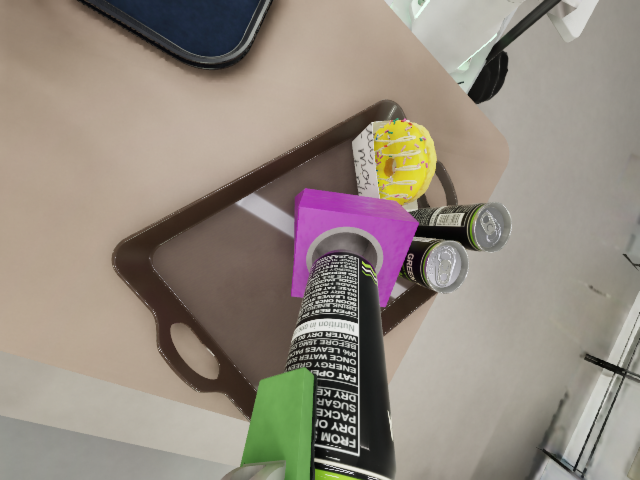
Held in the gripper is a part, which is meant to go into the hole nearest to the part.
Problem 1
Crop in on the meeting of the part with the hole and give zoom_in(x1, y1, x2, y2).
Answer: zoom_in(200, 160, 520, 480)
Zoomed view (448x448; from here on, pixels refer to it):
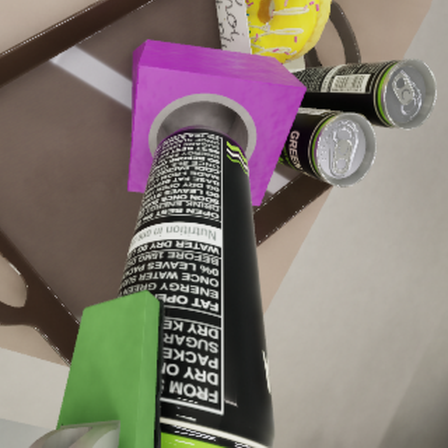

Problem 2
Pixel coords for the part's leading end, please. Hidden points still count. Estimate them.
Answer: (200, 152)

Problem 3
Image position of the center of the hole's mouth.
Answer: (202, 142)

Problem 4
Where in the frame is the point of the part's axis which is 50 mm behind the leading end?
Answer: (194, 230)

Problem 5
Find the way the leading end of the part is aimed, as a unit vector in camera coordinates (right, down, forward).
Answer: [0.15, -0.60, 0.79]

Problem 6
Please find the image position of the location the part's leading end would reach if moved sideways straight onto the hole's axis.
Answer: (202, 147)

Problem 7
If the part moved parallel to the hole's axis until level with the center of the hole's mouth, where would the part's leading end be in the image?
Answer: (199, 146)

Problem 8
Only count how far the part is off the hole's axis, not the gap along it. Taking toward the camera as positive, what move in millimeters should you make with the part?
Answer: 3.1 mm

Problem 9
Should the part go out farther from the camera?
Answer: No

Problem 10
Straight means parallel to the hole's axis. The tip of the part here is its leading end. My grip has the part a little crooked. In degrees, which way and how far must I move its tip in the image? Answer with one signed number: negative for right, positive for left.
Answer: 9°

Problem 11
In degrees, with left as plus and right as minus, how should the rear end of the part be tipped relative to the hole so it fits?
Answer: -9°

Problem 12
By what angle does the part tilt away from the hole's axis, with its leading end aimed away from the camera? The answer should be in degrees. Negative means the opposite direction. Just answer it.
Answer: -7

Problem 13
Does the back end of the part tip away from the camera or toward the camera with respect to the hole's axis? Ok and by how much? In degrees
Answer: Away, 7°
